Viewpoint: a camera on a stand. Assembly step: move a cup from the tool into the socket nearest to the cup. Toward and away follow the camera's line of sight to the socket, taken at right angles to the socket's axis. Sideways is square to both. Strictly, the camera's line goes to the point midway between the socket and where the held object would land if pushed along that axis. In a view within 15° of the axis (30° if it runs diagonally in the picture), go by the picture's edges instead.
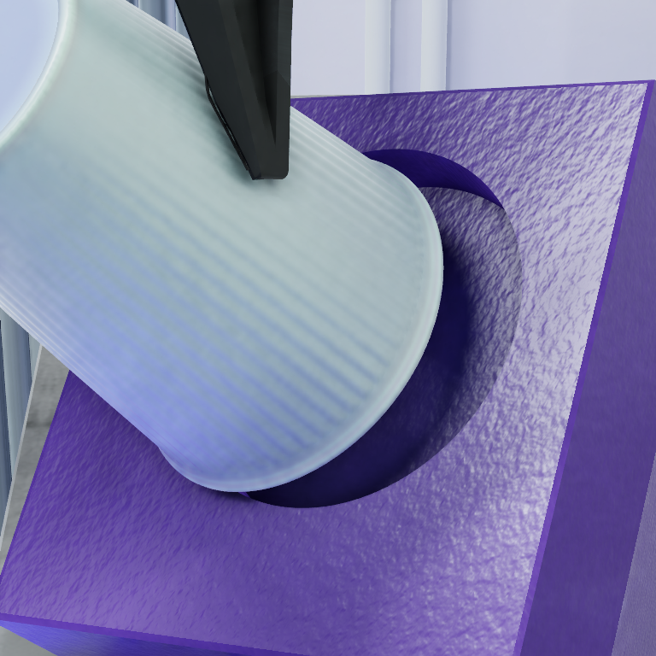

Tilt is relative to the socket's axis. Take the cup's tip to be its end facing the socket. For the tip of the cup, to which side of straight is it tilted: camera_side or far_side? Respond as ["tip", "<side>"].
["tip", "camera_side"]
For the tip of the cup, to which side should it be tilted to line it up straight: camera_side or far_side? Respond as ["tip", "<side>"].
["tip", "far_side"]
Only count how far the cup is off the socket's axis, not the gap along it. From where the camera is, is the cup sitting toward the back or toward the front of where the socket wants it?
back
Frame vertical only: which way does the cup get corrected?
Toward the top
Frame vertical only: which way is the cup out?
Toward the bottom
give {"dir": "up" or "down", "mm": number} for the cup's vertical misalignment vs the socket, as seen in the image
{"dir": "down", "mm": 7.9}
